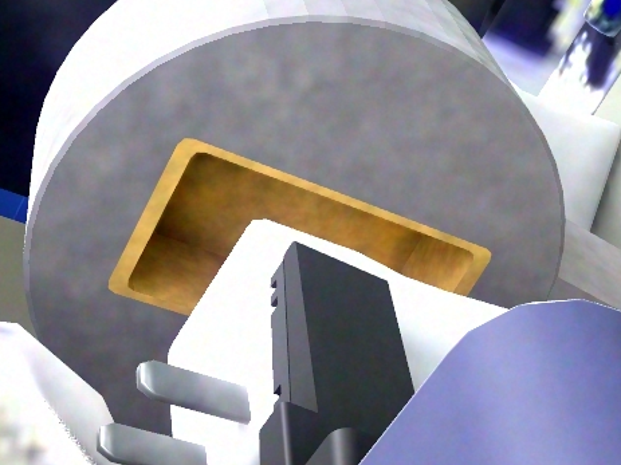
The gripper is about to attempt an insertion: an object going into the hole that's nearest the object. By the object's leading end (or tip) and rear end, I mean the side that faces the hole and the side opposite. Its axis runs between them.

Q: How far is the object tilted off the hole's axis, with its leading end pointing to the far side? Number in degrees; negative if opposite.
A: -5.8

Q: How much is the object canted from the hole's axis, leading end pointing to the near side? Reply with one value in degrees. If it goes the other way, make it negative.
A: 5.8

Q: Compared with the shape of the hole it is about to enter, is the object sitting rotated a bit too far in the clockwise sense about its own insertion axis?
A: Yes

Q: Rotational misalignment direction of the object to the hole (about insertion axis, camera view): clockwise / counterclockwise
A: clockwise

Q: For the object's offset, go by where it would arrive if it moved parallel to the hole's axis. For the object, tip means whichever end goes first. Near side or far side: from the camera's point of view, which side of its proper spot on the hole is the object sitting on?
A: Near side

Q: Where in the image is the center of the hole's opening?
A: (305, 269)

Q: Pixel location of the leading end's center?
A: (370, 334)

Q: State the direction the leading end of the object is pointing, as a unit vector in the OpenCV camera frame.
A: [-0.19, -0.57, 0.80]

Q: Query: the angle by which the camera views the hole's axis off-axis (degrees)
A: 35.2°

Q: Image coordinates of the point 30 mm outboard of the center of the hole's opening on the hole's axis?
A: (329, 362)

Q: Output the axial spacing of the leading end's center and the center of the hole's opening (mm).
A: 37.2 mm

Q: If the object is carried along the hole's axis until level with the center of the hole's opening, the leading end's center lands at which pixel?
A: (335, 221)
